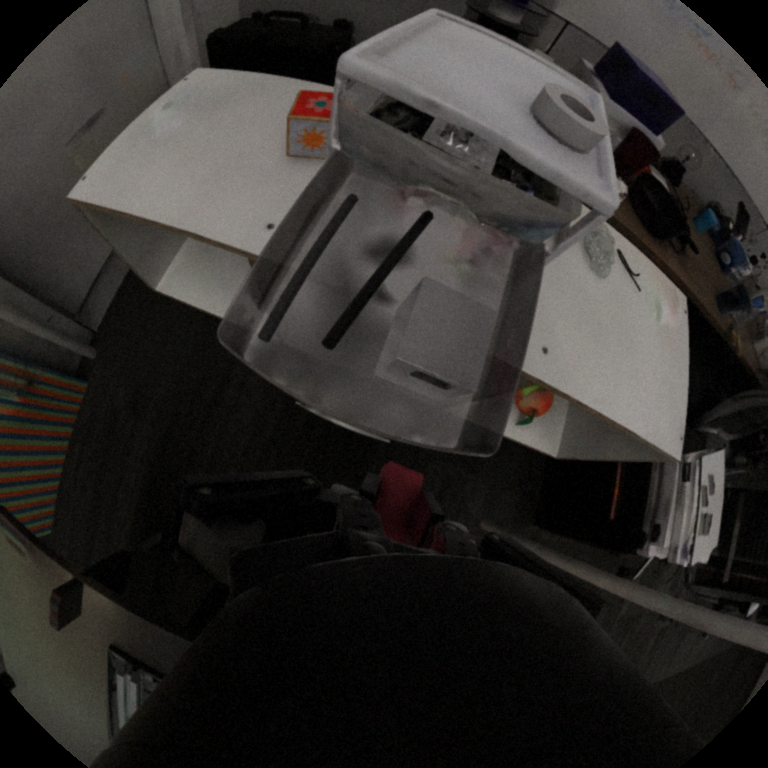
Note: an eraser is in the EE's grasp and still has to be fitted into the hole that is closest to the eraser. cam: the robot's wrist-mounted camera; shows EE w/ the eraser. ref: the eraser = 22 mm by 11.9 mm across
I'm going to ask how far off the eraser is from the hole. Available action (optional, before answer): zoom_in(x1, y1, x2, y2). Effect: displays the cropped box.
zoom_in(300, 340, 530, 570)
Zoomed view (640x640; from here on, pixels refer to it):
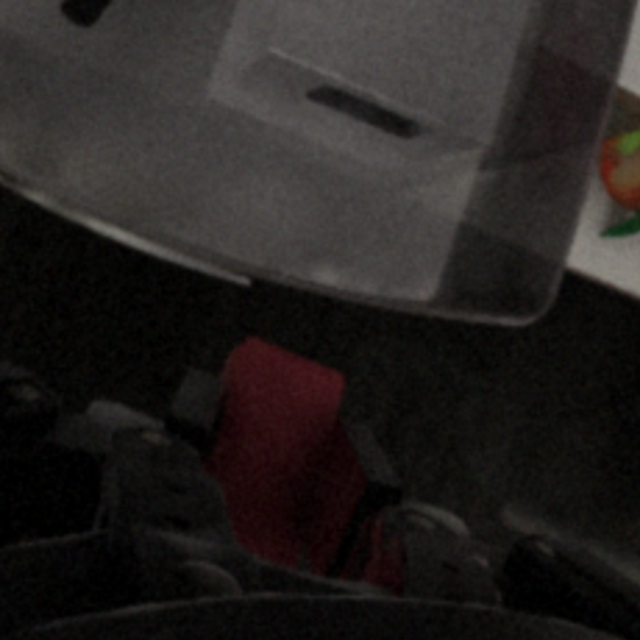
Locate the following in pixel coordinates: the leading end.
[288, 361]
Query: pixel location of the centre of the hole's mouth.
[369, 113]
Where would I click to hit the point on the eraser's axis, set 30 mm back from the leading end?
[247, 503]
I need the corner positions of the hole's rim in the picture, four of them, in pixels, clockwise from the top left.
[301, 96], [326, 83], [438, 131], [407, 140]
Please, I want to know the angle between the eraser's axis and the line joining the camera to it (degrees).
65.0 degrees
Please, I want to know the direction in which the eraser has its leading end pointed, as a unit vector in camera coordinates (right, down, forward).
[0.28, -0.74, 0.62]
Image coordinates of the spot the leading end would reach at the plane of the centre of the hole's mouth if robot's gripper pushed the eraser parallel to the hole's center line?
[367, 123]
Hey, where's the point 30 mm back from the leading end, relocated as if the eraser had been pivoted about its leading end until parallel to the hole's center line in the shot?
[238, 504]
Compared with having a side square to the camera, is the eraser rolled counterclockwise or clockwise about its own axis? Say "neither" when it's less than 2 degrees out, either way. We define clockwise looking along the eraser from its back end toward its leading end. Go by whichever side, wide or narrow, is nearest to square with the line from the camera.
Clockwise
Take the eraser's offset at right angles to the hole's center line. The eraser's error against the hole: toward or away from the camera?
Away
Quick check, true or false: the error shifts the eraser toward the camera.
False
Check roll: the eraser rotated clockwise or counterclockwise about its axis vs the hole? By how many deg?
Counterclockwise, 2.2 degrees
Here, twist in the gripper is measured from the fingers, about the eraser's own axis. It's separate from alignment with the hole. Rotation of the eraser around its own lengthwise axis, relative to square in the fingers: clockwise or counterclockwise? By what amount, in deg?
Clockwise, 10.0 degrees
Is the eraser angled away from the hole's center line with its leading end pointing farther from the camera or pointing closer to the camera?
Farther
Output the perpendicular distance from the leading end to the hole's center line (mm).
7.7 mm
